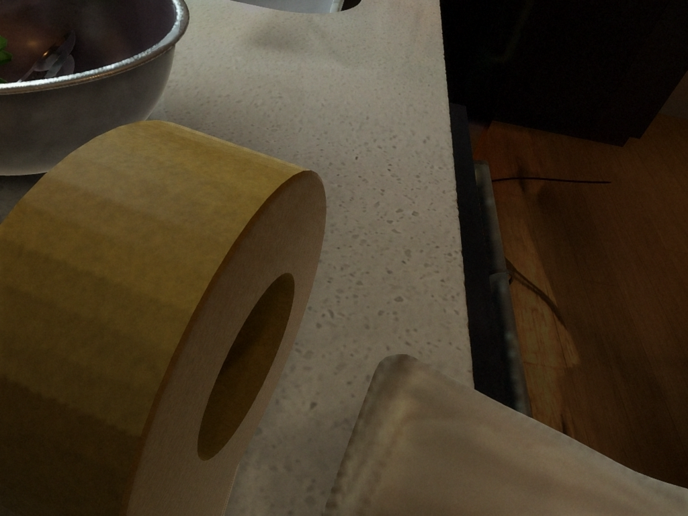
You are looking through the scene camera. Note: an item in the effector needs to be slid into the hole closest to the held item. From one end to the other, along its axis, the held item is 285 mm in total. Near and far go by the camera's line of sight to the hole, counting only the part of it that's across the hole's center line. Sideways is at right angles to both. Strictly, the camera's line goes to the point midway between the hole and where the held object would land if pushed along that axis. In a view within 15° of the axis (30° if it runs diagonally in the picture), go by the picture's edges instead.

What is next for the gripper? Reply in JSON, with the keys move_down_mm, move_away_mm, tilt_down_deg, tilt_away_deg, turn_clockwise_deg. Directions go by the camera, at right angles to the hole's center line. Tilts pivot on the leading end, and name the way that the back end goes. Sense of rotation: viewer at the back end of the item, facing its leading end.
{"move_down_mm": -10.2, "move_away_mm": 19.2, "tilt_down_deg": 0, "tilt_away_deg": 0, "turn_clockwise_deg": 0}

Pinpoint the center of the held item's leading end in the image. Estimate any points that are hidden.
(343, 452)

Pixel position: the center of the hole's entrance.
(253, 361)

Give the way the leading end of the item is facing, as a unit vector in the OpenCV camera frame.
[-0.93, -0.34, 0.13]

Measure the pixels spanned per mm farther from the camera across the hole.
0.9

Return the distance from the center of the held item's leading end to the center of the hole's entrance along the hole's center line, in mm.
27.8 mm

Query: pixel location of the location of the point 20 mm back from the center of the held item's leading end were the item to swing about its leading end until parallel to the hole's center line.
(442, 494)

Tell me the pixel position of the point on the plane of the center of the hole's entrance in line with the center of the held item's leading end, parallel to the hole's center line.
(214, 398)
